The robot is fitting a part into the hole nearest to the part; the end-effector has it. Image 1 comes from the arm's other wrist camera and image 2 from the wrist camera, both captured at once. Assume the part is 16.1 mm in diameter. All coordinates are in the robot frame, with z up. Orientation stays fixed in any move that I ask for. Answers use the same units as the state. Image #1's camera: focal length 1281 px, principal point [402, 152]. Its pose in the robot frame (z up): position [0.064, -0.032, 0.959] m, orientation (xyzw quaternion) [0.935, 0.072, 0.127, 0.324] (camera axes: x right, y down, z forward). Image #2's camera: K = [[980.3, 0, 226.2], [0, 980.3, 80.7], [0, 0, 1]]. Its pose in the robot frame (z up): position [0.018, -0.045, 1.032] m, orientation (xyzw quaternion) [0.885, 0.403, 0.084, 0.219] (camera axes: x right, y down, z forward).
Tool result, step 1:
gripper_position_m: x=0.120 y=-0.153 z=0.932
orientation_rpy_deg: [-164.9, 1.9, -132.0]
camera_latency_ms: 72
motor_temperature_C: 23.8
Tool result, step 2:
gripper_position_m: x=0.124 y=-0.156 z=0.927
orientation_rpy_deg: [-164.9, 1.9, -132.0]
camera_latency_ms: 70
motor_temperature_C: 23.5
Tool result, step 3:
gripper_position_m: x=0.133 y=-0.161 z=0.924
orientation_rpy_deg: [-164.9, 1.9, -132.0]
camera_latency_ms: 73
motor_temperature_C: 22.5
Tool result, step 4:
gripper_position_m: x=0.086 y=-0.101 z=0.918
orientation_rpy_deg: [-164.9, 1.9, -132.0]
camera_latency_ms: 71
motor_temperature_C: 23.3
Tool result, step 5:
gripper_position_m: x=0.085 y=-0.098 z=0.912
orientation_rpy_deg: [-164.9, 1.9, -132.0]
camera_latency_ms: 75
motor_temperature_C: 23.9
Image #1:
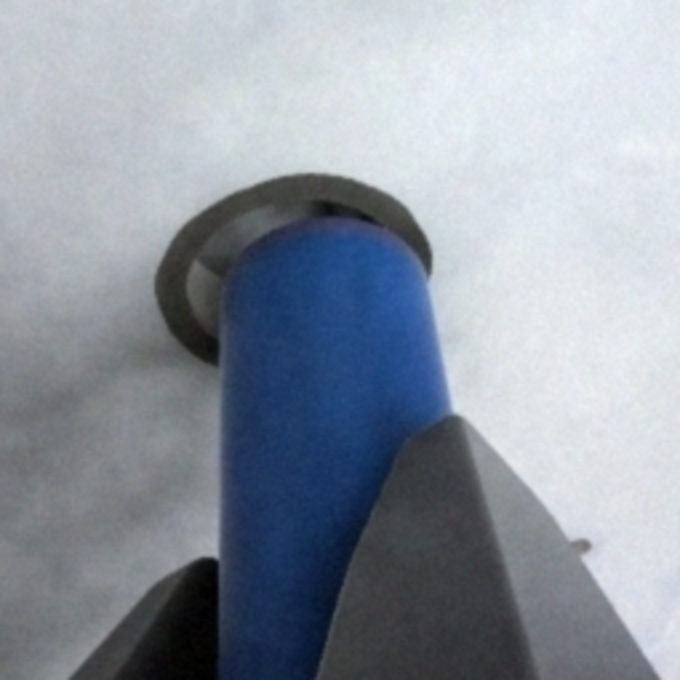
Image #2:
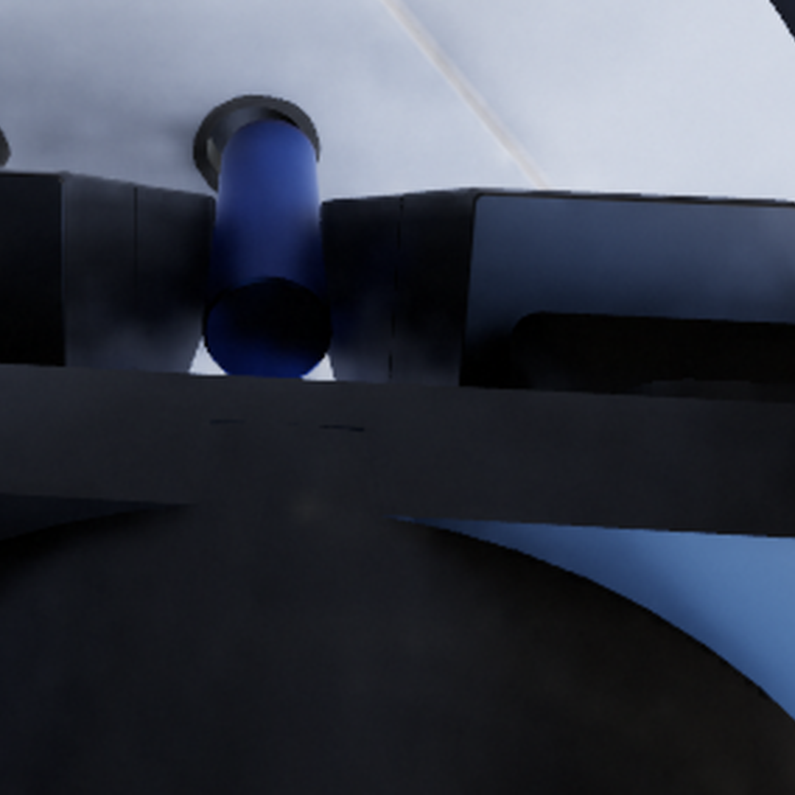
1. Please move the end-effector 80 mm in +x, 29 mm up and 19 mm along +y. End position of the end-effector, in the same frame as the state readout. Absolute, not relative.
x=0.165 y=-0.079 z=0.941
